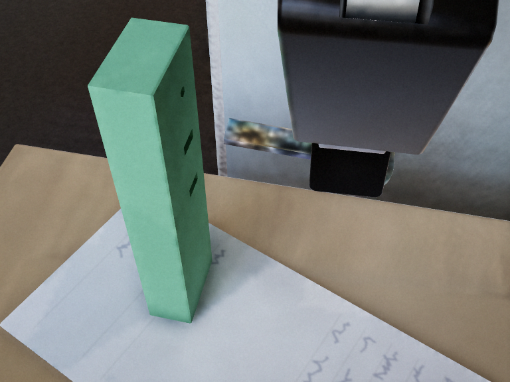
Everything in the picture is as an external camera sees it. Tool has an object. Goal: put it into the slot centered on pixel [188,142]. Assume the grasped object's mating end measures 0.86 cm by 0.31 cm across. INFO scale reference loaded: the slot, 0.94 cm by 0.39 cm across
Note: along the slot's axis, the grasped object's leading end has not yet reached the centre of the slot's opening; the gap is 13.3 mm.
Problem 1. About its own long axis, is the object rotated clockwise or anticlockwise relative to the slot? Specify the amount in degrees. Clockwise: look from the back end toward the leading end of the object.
Anticlockwise, 10°
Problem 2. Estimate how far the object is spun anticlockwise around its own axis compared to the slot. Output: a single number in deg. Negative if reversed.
10
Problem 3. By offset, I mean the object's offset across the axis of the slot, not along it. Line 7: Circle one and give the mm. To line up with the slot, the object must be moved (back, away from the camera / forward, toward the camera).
Back, away from the camera, 6.5 mm
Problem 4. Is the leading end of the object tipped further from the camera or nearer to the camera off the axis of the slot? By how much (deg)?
Nearer, 6°
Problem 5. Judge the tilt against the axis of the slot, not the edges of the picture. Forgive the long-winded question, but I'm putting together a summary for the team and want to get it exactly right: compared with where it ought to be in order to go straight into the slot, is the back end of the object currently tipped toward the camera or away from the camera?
Away
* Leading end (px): (226, 130)
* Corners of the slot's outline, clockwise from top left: (192, 128), (193, 136), (184, 156), (183, 147)
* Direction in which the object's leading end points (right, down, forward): [-0.98, -0.18, 0.03]
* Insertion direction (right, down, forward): [-0.97, -0.17, 0.15]
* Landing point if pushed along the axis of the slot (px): (185, 124)
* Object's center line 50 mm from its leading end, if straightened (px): (385, 155)
